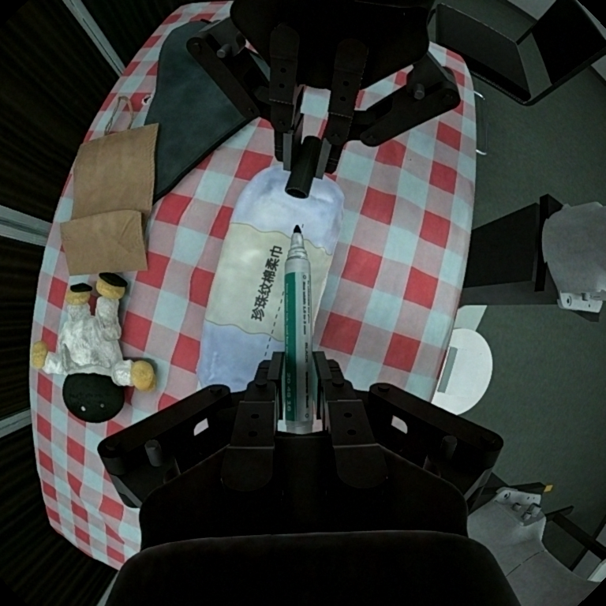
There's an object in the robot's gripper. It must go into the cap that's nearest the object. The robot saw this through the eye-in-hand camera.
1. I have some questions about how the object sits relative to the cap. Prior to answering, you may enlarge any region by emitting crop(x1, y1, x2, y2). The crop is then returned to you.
crop(260, 180, 360, 280)
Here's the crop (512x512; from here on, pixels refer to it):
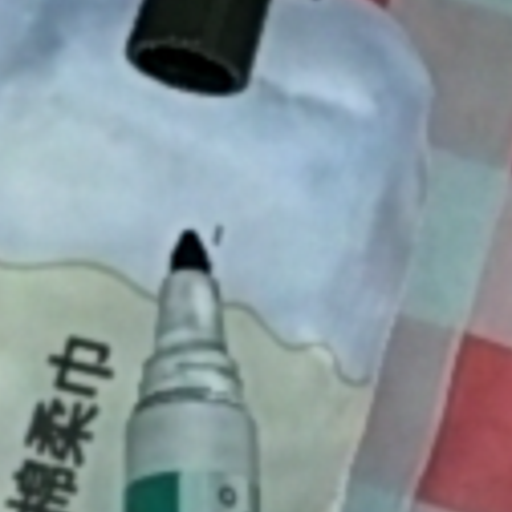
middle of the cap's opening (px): (185, 69)
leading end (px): (189, 231)
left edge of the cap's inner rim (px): (136, 55)
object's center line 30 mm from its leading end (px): (191, 450)
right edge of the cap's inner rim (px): (234, 83)
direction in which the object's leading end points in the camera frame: [-0.02, -0.97, 0.25]
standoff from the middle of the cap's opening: 19.5 mm
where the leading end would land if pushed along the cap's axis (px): (230, 94)
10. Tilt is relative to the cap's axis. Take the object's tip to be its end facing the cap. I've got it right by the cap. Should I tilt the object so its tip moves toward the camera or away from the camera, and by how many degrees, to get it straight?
Tip toward the camera, 16°
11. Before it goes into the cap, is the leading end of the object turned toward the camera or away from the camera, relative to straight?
away
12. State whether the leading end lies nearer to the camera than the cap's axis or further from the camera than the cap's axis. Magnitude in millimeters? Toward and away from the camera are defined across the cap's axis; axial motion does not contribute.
further, 4.1 mm
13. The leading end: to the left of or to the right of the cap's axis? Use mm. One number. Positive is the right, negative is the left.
6.3
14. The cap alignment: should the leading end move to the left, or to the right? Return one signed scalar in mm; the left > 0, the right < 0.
6.3
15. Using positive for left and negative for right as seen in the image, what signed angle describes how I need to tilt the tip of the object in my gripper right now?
-14°
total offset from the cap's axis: 7.5 mm
